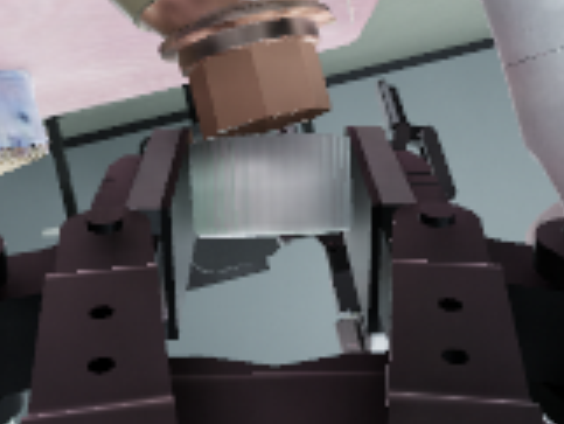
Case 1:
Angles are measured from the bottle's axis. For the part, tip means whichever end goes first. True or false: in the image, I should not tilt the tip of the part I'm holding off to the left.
False

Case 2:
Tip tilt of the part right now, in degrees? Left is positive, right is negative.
-12°

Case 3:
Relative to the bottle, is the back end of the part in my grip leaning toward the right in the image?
No
